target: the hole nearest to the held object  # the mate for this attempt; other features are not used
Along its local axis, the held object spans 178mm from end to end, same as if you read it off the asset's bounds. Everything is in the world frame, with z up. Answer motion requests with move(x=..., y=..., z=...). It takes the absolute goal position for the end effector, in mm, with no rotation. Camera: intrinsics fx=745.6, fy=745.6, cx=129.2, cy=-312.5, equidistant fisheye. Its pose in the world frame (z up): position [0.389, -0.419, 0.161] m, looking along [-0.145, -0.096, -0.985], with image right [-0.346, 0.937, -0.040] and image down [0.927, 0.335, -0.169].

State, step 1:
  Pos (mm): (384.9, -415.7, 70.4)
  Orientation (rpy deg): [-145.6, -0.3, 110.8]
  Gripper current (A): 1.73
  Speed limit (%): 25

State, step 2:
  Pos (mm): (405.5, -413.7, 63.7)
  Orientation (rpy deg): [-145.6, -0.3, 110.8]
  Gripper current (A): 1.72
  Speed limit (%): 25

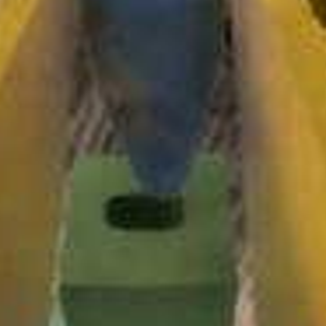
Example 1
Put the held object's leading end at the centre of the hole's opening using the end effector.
move(x=412.2, y=-414.1, z=58.7)
